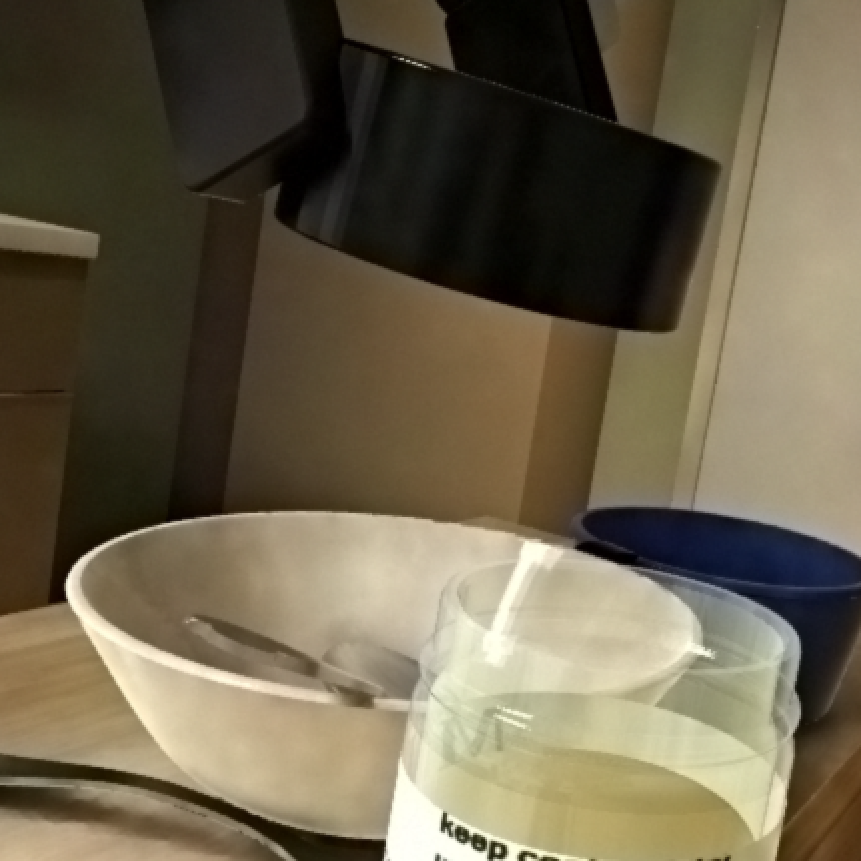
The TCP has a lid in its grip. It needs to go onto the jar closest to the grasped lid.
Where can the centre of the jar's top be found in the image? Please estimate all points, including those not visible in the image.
(626, 609)
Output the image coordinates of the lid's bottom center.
(485, 271)
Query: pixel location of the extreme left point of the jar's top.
(441, 583)
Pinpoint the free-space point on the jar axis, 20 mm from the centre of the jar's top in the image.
(654, 449)
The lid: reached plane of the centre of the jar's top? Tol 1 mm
No
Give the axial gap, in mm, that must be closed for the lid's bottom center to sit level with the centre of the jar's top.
37.0 mm
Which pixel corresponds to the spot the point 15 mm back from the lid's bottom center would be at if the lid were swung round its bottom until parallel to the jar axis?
(505, 147)
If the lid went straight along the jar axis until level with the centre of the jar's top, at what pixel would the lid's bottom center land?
(439, 563)
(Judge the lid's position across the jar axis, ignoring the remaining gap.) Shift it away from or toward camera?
Toward
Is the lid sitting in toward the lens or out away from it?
out
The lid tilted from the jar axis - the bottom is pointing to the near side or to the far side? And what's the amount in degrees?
5 degrees to the far side
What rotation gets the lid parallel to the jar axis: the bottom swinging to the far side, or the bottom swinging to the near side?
Near side
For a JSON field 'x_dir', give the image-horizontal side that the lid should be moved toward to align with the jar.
right
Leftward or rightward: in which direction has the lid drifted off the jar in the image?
Leftward
